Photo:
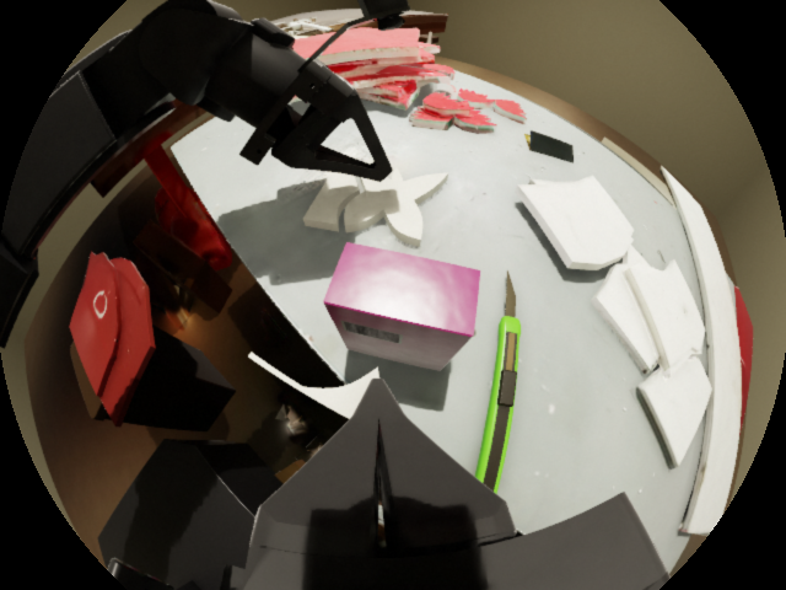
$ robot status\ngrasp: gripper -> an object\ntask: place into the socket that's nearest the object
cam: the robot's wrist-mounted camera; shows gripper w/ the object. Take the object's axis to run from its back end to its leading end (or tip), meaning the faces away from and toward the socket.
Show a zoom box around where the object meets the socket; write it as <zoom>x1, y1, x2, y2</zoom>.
<zoom>300, 270, 470, 440</zoom>
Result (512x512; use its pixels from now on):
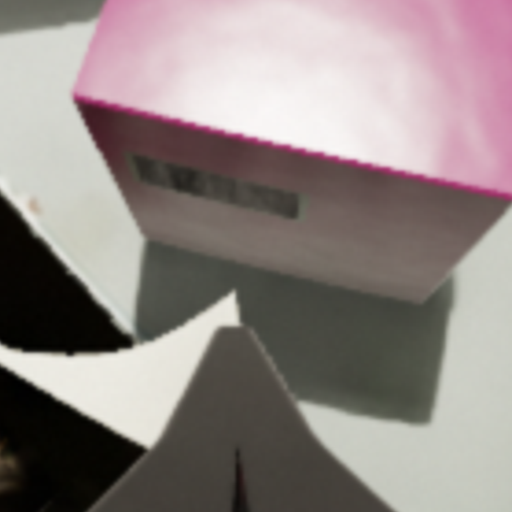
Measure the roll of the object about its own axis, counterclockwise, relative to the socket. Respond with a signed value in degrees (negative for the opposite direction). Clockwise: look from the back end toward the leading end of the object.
-2
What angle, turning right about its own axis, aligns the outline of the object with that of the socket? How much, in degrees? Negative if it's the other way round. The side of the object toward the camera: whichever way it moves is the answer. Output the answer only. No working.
-2
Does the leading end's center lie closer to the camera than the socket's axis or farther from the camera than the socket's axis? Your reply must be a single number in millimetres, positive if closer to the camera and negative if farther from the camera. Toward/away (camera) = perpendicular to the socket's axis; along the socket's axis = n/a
-2.1
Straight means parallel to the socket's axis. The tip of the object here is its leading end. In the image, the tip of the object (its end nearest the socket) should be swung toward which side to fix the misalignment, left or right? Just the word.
left
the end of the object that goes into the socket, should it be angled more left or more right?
left
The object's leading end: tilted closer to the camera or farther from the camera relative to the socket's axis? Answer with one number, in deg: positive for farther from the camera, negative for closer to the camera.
+2
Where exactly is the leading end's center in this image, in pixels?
[235, 298]
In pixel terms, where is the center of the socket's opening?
[216, 188]
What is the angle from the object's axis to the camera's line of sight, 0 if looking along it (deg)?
78°
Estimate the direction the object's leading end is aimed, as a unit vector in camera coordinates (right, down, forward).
[0.43, -0.77, 0.46]
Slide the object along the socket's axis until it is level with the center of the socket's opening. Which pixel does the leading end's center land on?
[259, 204]
